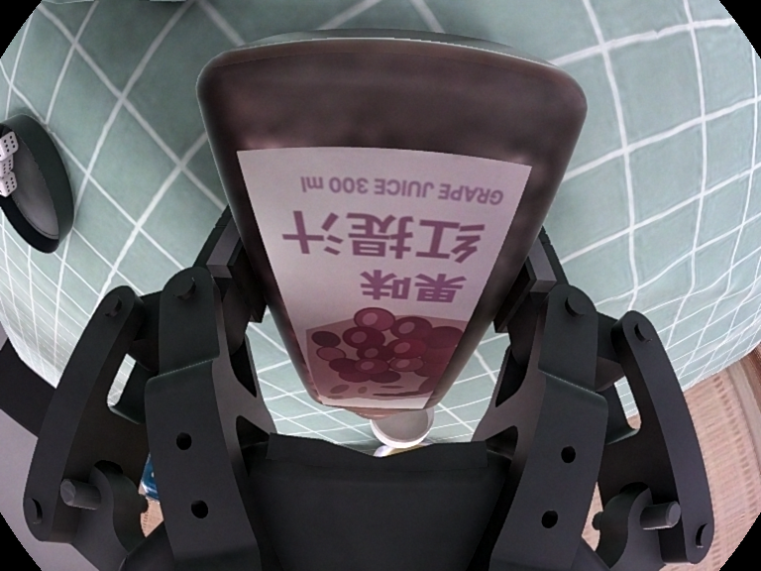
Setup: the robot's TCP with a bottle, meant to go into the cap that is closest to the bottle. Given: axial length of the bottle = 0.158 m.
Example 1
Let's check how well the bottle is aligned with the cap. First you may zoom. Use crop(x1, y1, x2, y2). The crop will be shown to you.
crop(230, 190, 560, 520)
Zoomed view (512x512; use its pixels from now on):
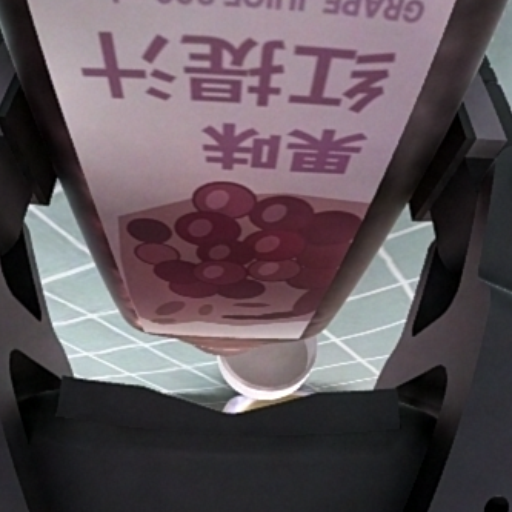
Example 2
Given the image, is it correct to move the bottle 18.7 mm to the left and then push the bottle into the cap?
No. That move goes the wrong way. Swing the bottle's rear end 6 degrees away from the viewer, pivoting on its leading end. Move the bottle 18.7 mm to the right. Then push it straight in.
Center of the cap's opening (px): (268,344)
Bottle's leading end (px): (224,308)
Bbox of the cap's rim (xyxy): [222, 304, 312, 387]
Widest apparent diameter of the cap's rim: 90 px
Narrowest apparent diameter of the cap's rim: 82 px
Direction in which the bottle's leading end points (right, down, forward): [-0.03, 0.63, 0.78]
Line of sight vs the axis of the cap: 23 degrees
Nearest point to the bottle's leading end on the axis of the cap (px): (276,317)
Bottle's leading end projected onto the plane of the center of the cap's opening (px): (222,336)
